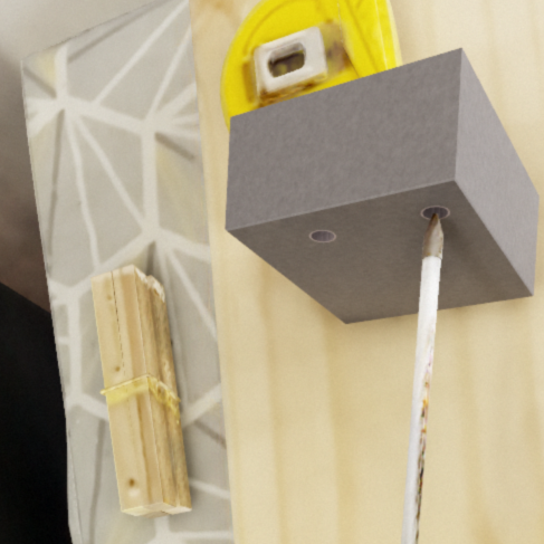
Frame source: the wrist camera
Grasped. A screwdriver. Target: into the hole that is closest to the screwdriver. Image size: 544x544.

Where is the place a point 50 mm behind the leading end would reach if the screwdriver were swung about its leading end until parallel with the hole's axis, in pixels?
(425, 399)

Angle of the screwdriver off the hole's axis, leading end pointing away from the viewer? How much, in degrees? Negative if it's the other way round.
3

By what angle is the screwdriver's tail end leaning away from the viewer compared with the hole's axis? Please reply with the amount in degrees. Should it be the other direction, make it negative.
-3

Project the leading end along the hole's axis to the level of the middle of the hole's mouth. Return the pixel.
(435, 212)

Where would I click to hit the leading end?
(435, 214)

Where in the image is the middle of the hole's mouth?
(435, 212)

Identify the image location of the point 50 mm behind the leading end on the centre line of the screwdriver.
(425, 396)

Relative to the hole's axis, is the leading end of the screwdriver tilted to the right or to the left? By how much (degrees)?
0°
